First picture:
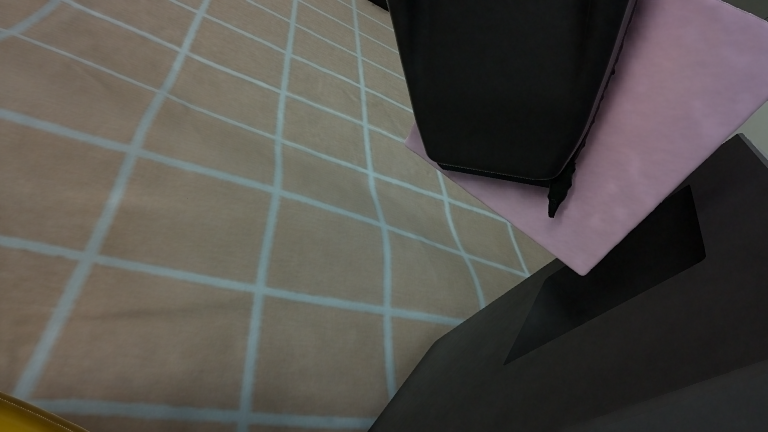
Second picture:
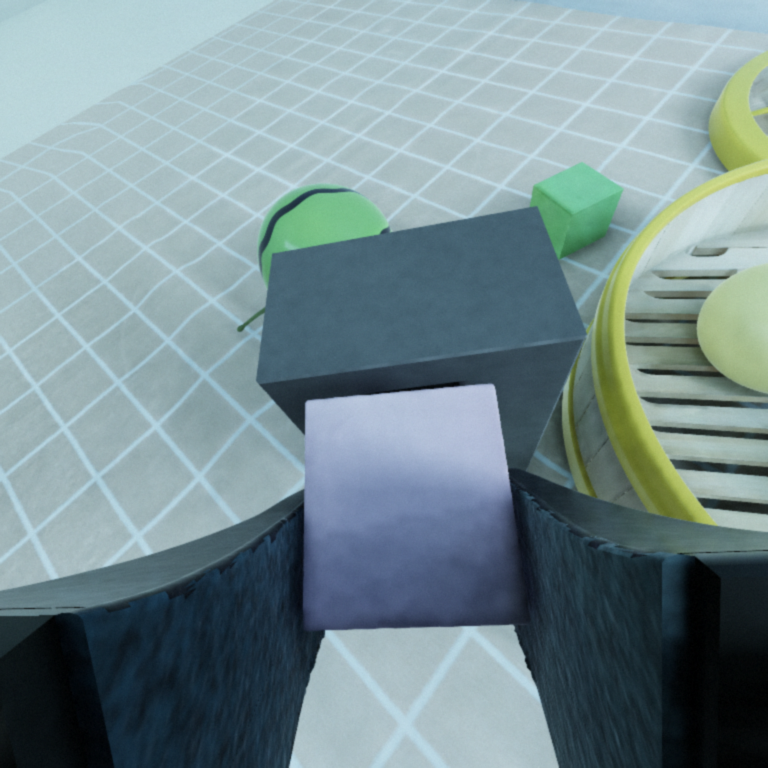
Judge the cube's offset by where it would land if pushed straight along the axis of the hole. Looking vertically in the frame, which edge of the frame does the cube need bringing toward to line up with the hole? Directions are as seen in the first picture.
The bottom edge
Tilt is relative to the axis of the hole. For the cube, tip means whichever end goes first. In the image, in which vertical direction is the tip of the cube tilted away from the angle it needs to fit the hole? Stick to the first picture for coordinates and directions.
Up
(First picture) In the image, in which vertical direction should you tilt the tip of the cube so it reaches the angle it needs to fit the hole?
Down
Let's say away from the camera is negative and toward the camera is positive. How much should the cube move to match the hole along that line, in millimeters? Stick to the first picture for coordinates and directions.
-8.6 mm
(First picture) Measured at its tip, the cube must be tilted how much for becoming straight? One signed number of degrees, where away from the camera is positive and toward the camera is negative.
+4.5°
